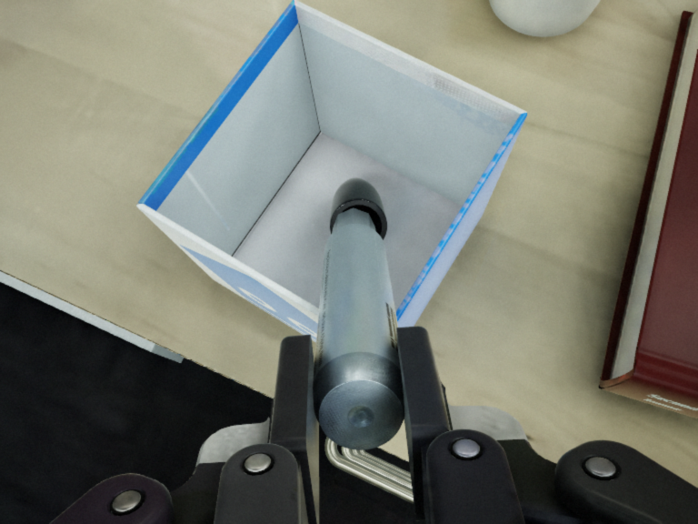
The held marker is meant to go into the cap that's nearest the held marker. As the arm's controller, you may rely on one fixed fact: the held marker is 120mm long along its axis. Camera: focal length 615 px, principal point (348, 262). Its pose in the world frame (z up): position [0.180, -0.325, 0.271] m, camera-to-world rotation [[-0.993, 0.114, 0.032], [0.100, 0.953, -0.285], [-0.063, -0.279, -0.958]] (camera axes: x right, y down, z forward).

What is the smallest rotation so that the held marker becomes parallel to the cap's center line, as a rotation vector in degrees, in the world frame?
[1, -1, 0]

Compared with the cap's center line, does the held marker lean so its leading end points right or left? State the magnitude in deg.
right, 1°

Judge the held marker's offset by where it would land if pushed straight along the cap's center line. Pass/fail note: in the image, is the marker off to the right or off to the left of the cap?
Off to the left

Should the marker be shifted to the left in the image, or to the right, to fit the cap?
It should be shifted to the right.

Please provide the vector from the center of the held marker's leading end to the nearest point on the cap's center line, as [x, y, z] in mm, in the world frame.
[-1.9, -0.1, 0.0]

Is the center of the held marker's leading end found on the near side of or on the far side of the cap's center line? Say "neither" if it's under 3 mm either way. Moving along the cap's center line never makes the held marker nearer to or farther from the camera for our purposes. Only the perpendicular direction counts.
neither

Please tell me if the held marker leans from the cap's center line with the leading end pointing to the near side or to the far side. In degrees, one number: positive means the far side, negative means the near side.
-1

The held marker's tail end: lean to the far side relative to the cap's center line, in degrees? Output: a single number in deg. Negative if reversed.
1
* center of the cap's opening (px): (358, 227)
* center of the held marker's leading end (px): (353, 228)
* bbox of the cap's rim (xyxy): [335, 204, 381, 248]
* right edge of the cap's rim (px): (382, 225)
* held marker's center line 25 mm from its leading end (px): (354, 252)
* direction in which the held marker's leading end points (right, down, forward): [0.00, -0.38, 0.92]
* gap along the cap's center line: 0.6 mm
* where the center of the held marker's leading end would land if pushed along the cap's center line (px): (353, 227)
